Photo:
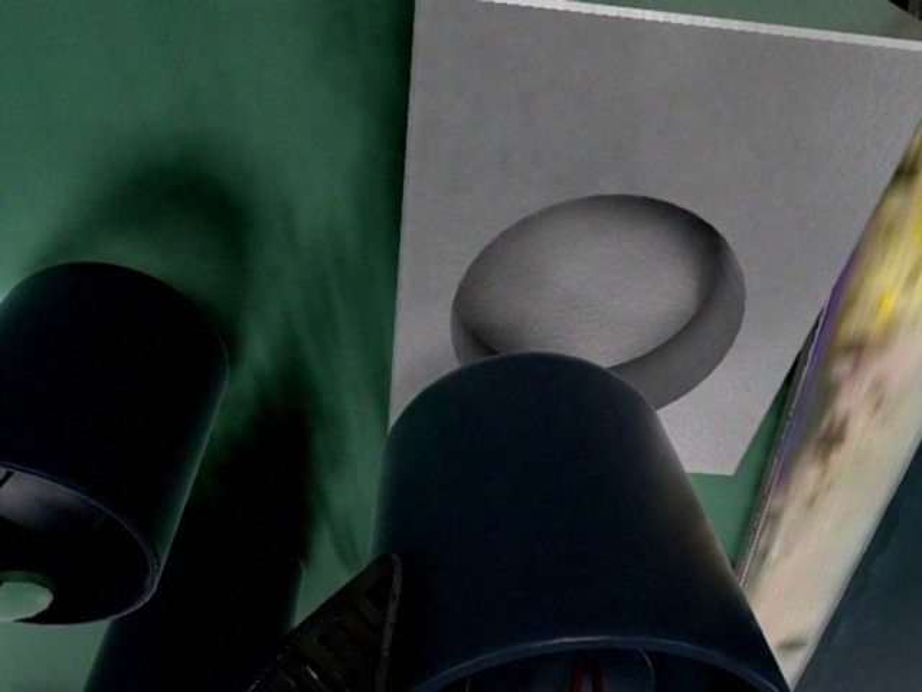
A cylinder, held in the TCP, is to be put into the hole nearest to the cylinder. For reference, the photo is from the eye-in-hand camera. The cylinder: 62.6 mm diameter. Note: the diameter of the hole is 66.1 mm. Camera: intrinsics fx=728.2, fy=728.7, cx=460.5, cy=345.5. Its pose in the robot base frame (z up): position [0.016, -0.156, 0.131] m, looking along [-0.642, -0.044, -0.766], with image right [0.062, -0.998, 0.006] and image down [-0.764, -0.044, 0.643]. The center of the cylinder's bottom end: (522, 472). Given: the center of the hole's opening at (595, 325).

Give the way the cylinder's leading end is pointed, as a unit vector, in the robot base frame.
[-0.19, 0.02, -0.98]

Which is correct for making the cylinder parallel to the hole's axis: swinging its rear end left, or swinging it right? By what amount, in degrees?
left, 3.8°

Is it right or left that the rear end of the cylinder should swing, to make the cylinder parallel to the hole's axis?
left

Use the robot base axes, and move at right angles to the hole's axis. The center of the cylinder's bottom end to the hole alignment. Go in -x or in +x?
+x

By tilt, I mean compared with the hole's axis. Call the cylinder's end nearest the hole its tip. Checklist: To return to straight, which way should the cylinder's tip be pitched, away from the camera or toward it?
The tip should be pitched 10.6° toward the camera.

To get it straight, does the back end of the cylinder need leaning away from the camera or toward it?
Away from the camera

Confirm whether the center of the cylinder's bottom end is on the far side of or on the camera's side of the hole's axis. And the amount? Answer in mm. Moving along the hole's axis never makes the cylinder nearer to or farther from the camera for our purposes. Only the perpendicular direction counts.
far side, 16.6 mm

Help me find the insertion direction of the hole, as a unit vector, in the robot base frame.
[0.00, 0.00, -1.00]

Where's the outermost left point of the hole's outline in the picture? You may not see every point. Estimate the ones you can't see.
(452, 347)

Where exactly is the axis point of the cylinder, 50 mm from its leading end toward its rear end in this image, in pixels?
(557, 673)

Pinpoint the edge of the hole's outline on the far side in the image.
(606, 424)

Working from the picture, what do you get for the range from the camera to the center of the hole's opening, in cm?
16.8 cm

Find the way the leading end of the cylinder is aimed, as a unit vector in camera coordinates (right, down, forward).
[-0.03, -0.48, 0.87]

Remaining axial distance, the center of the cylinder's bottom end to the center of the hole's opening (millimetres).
25.6 mm

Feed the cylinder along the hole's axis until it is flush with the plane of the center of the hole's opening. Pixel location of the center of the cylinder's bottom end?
(515, 390)

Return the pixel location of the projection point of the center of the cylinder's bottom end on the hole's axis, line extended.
(614, 405)
